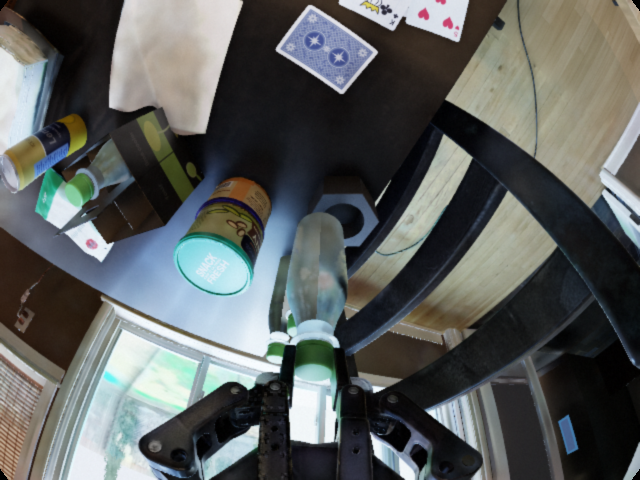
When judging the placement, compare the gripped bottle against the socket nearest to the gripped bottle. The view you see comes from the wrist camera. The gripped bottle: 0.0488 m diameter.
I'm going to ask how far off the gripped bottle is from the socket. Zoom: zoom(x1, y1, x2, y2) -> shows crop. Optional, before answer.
zoom(180, 130, 470, 420)
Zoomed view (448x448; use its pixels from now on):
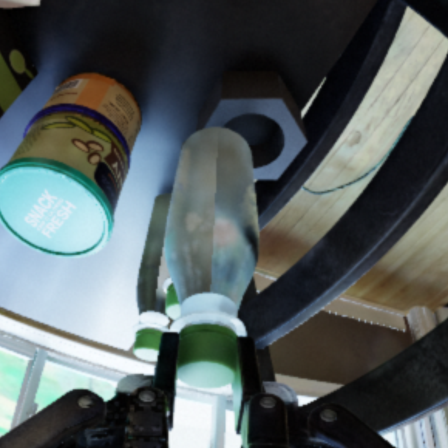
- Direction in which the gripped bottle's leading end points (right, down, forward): [0.02, -0.53, 0.85]
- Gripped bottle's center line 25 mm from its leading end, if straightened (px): x=214, y=182
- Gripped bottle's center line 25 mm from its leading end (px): x=215, y=179
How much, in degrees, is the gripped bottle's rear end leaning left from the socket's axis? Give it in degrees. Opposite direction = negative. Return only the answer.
-0.9
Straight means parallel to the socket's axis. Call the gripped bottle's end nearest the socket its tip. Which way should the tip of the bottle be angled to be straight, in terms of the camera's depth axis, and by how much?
Toward the camera, 6.2°
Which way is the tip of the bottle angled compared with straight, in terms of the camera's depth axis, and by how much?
Away from the camera, 6.2°
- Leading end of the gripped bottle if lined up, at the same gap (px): x=252, y=168
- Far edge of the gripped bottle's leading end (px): x=216, y=188
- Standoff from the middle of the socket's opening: 32 mm
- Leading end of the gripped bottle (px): x=216, y=159
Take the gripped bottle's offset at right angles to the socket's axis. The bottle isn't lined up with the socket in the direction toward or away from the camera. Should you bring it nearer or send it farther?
Farther
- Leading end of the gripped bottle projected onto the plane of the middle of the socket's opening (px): x=217, y=133
